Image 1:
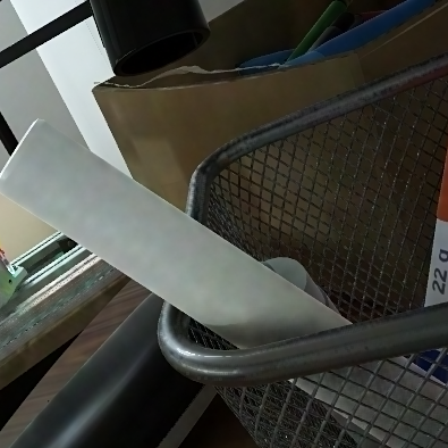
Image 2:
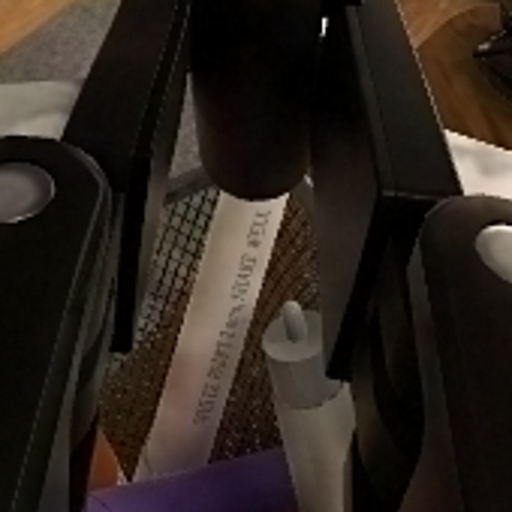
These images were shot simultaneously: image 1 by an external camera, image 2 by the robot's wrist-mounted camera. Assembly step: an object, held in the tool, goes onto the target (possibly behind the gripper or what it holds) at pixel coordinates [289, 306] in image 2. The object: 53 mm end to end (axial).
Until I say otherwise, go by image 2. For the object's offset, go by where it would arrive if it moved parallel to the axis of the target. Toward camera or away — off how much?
2.6 mm toward the camera.
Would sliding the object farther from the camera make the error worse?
No
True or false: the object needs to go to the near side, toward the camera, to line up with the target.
False
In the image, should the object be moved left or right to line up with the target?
Left
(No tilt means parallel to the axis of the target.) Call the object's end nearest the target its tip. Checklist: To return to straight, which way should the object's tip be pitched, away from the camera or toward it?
The tip should be pitched 24° toward the camera.
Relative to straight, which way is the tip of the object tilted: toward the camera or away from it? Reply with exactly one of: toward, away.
away
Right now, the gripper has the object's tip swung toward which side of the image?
Left
